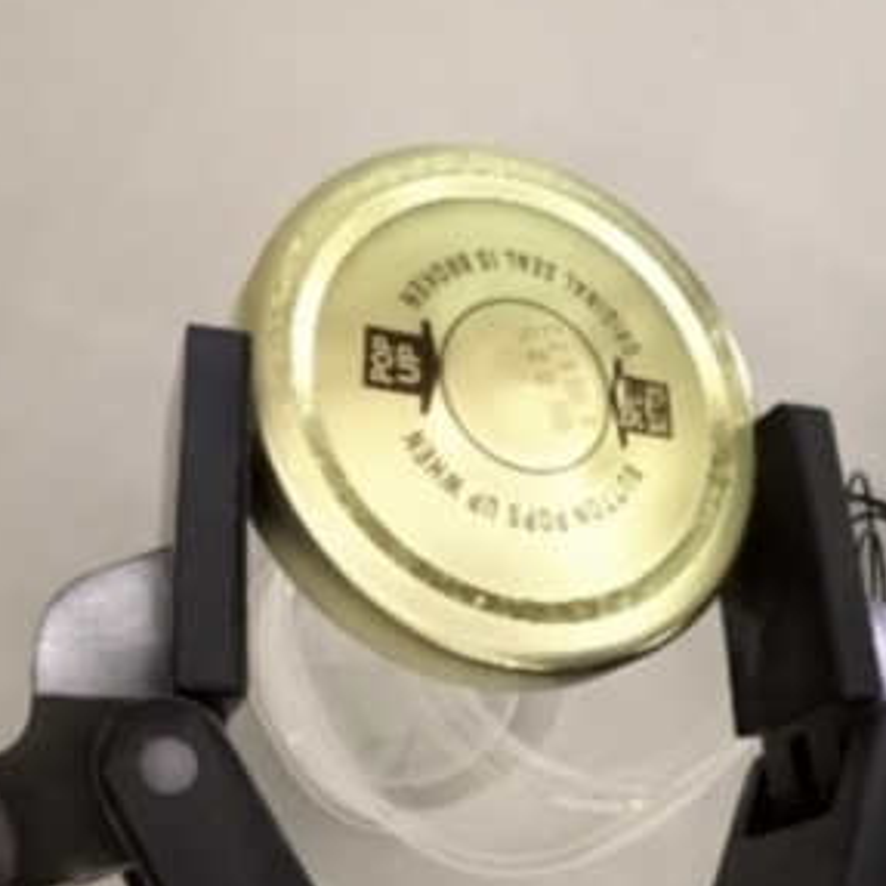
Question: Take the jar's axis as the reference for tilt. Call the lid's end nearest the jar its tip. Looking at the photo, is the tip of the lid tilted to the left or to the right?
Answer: To the left.

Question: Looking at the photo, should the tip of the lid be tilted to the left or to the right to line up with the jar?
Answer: To the right.

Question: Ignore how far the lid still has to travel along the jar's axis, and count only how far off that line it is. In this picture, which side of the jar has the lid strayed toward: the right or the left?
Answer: It has strayed toward the left.

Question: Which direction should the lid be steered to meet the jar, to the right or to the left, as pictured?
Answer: It should be steered to the right.

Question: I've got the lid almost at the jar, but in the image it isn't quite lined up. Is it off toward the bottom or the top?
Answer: top

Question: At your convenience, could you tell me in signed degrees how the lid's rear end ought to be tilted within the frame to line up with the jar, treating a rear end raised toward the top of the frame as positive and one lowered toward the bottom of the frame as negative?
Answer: -8°

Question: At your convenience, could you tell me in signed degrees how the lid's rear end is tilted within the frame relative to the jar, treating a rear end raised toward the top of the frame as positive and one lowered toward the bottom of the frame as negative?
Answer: +8°

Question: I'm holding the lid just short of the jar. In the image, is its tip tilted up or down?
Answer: Down
